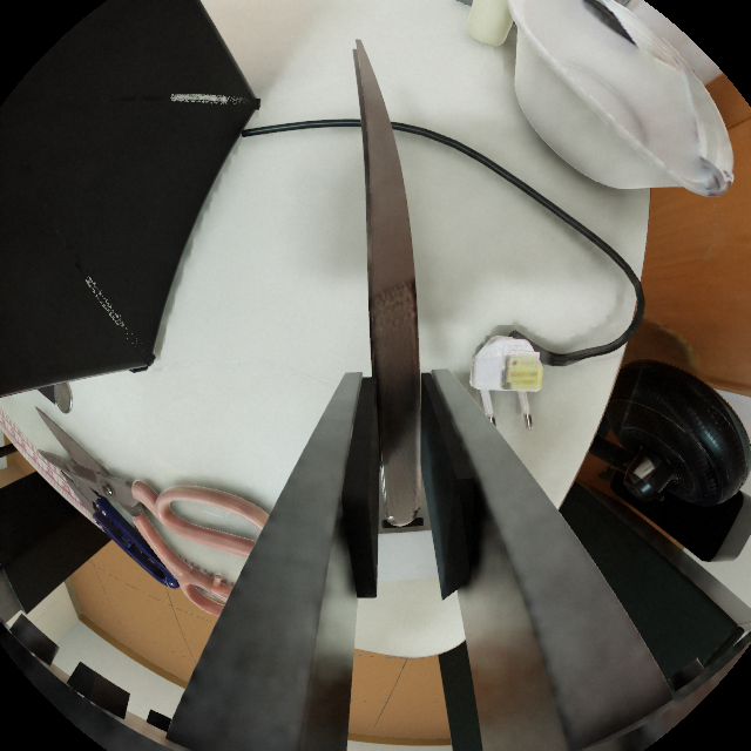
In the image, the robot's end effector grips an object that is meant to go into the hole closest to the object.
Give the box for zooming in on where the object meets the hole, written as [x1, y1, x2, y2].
[290, 410, 460, 580]
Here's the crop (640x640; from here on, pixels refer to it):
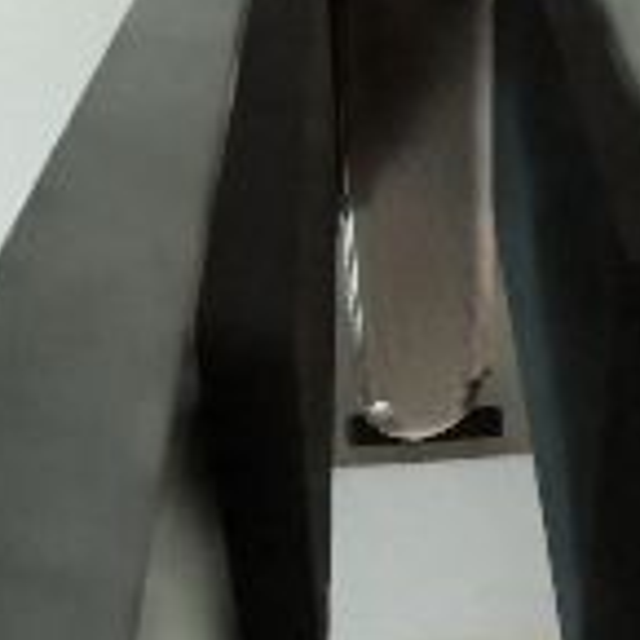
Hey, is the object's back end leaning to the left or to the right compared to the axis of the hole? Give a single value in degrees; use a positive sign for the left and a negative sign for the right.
1
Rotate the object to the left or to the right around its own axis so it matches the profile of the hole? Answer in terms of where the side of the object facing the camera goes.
left
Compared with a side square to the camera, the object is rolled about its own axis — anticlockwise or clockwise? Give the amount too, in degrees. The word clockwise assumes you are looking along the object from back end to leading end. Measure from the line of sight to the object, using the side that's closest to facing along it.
19° anticlockwise
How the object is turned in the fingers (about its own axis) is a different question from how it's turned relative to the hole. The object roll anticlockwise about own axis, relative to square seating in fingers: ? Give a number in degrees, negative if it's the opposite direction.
18
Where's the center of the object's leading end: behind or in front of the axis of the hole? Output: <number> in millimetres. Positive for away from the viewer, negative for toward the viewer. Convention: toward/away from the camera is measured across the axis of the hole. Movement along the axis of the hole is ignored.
-5
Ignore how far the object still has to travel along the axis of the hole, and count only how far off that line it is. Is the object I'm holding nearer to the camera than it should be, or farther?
It's nearer than it should be.
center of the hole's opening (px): (426,426)
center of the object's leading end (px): (426,436)
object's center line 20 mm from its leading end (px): (412,184)
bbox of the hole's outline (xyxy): [345, 404, 510, 447]
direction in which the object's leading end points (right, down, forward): [0.08, 0.99, 0.12]
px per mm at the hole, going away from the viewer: 7.2
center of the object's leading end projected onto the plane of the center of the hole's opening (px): (427,466)
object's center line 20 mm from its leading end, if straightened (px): (417,185)
